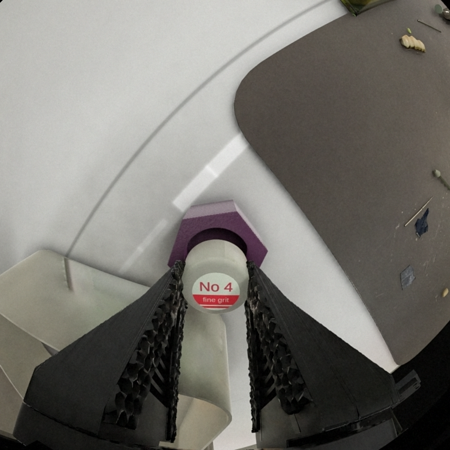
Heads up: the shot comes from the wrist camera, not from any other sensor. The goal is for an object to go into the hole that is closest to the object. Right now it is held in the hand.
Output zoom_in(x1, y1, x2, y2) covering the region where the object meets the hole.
zoom_in(140, 180, 290, 330)
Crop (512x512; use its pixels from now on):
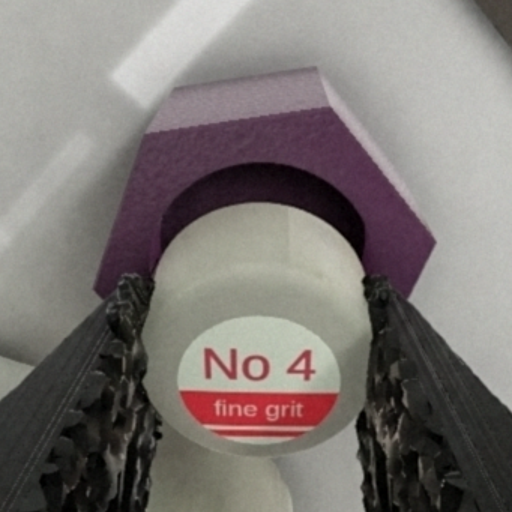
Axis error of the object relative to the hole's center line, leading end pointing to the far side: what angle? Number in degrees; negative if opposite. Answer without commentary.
-4
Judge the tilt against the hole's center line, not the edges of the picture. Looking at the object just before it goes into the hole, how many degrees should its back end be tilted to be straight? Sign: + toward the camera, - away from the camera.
+4°
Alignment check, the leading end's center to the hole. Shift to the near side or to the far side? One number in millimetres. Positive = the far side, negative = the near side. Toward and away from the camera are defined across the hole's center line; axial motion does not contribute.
-3.4
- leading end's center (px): [260, 299]
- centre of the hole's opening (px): [261, 270]
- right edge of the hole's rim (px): [373, 272]
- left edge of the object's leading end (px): [153, 295]
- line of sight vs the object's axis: 31 degrees
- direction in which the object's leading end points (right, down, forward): [-0.02, -0.34, 0.94]
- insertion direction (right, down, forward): [-0.02, -0.28, 0.96]
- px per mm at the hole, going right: 7.0
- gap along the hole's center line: 2.6 mm
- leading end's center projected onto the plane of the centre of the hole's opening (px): [260, 291]
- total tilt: 4 degrees
